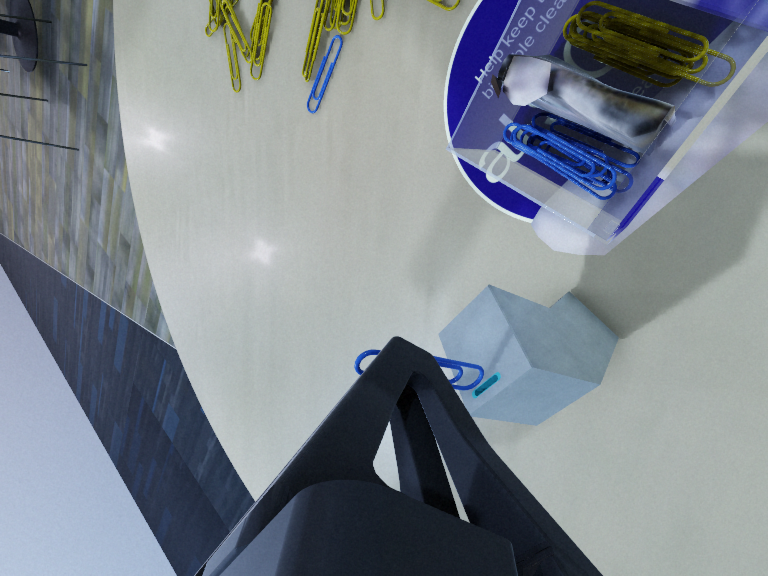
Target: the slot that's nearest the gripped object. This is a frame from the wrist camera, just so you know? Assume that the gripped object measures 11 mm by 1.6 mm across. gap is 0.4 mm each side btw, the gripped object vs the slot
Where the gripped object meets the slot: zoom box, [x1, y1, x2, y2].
[410, 340, 510, 440]
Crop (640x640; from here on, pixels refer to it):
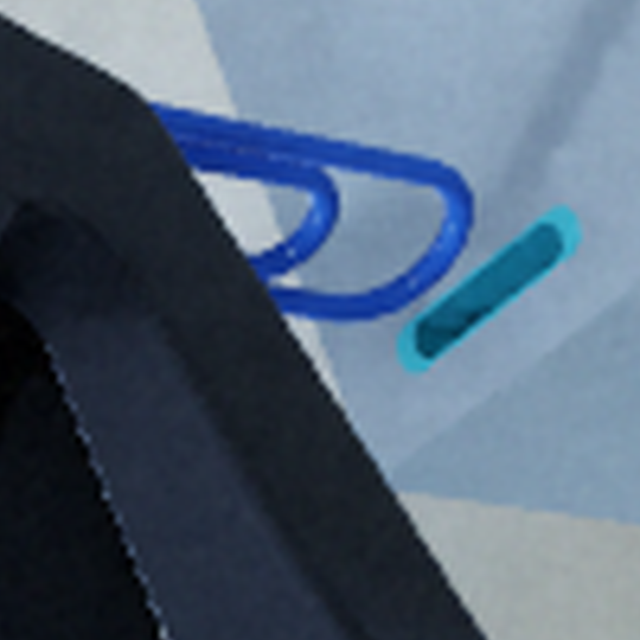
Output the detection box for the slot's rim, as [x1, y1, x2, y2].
[414, 222, 561, 358]
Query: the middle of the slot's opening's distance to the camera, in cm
14.7 cm
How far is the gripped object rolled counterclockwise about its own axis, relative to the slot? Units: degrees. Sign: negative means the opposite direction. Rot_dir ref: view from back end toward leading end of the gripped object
17
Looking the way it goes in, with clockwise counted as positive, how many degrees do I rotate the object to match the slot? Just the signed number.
+17
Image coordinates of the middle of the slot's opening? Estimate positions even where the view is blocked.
(486, 291)
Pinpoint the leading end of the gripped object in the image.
(454, 252)
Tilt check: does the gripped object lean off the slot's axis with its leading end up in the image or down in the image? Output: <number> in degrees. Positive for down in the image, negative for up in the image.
-2
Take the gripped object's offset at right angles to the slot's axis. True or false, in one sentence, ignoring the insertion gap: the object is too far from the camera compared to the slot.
True, it is too far from the camera.
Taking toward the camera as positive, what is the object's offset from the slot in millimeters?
-0.8 mm
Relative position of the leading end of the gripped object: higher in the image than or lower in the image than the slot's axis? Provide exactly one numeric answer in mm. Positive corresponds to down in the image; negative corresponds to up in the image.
-1.7
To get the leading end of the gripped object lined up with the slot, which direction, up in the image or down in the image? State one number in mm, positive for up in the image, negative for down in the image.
-1.7
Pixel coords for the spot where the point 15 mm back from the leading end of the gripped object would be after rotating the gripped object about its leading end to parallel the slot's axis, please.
(251, 210)
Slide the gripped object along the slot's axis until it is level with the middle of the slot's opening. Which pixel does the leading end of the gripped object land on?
(480, 258)
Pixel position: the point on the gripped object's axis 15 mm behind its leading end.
(252, 218)
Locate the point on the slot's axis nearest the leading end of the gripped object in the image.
(460, 286)
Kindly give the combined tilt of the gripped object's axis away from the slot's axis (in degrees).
2 deg
